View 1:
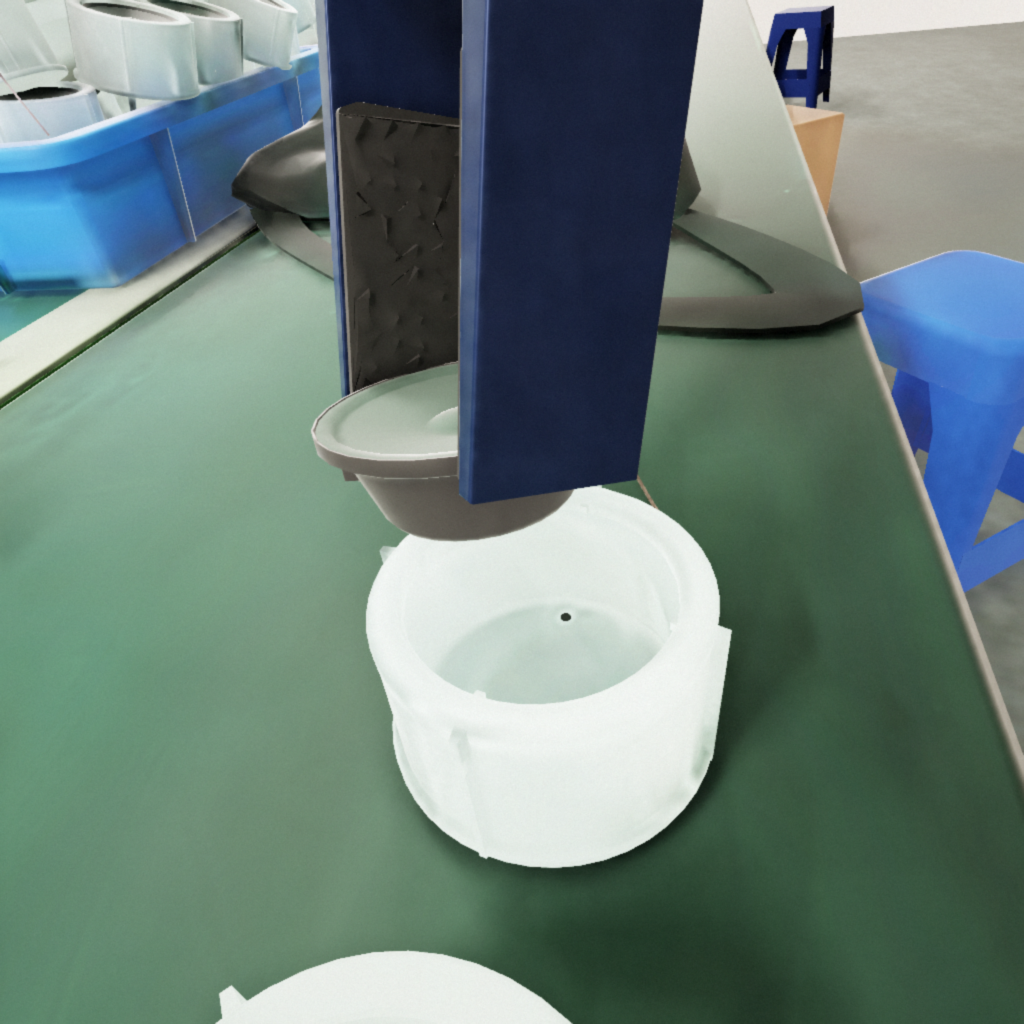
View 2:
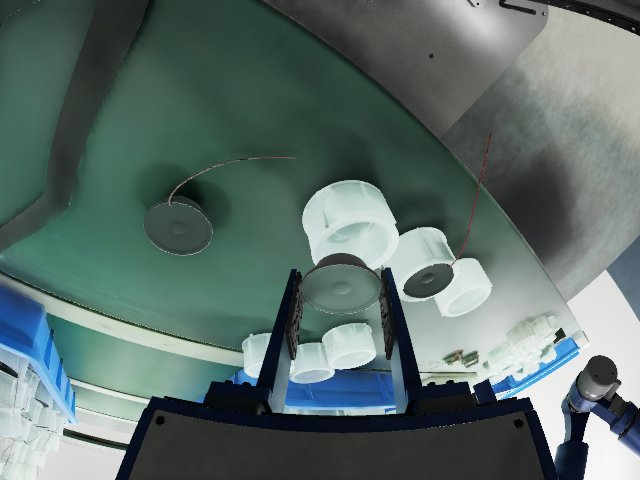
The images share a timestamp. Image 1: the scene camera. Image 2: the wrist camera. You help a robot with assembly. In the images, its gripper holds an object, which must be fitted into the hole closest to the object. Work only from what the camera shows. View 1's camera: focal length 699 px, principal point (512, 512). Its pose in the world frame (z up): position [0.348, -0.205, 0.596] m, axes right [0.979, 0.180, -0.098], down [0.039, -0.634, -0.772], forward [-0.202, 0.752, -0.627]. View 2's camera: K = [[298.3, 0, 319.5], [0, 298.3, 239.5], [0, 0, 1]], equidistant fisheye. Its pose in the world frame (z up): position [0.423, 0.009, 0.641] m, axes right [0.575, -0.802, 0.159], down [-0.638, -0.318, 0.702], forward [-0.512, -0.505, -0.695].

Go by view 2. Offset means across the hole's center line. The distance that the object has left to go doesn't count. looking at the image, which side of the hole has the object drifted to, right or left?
left
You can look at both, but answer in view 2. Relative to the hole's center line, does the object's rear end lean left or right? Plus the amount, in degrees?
Left, 11°
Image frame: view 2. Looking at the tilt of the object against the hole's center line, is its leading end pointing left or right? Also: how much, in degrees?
Right, 11°
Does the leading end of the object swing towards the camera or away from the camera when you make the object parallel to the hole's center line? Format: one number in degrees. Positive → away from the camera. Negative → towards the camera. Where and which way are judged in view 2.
-6
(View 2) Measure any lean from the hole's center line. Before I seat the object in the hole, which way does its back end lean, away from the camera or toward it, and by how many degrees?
Toward the camera, by 6 degrees.
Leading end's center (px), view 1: (482, 501)
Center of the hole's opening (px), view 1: (538, 585)
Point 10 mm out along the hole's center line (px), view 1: (534, 544)
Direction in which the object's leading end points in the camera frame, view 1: [0.14, 0.88, 0.45]
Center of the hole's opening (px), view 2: (356, 249)
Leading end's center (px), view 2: (341, 268)
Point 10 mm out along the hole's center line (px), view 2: (360, 260)
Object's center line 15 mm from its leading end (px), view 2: (341, 286)
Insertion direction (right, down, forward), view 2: [-0.16, -0.70, 0.69]
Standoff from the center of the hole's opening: 12.0 mm
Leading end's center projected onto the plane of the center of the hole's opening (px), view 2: (337, 255)
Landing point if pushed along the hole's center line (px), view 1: (490, 550)
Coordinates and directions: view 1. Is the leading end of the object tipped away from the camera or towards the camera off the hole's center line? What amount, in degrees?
Towards, 12°
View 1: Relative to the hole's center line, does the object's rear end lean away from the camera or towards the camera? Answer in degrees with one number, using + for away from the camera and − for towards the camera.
12
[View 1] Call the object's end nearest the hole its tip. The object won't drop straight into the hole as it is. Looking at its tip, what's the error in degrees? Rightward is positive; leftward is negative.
+2°
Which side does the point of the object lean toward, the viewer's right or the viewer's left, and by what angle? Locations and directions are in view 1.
The viewer's right, 2°
